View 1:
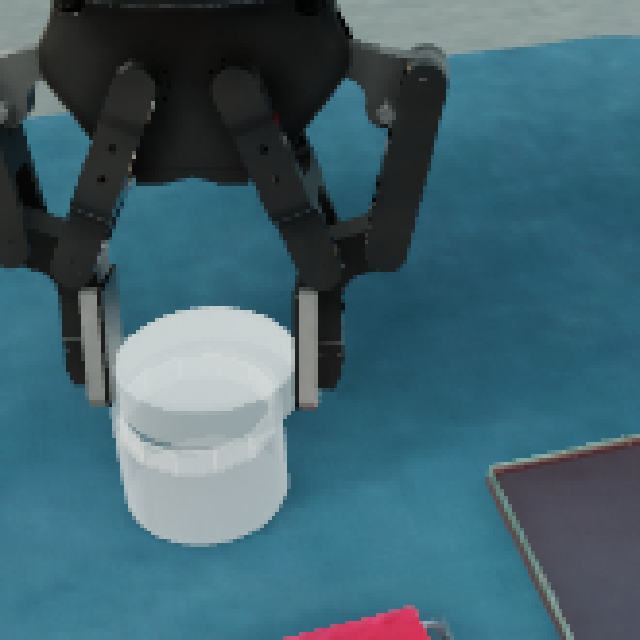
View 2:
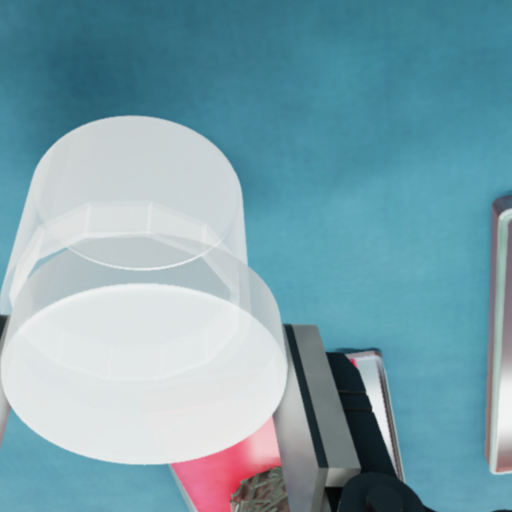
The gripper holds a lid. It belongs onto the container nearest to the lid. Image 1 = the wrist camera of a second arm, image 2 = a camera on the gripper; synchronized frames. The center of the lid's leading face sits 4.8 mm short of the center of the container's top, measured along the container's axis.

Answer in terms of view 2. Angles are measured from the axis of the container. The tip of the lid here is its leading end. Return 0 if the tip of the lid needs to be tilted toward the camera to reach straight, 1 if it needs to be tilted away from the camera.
0

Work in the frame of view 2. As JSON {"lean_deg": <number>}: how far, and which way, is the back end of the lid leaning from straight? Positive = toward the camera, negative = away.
{"lean_deg": 3}

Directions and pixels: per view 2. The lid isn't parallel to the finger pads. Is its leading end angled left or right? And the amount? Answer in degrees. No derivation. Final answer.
0 deg

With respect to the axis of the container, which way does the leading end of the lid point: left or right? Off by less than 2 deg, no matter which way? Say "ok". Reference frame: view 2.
ok
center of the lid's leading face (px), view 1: (209, 390)
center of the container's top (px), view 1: (196, 402)
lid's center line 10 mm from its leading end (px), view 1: (206, 363)
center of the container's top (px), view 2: (127, 313)
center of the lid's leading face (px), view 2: (146, 334)
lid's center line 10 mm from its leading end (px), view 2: (145, 375)
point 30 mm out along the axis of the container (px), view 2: (114, 450)
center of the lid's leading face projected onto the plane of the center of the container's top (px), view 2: (148, 315)
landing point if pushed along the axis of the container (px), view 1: (210, 403)
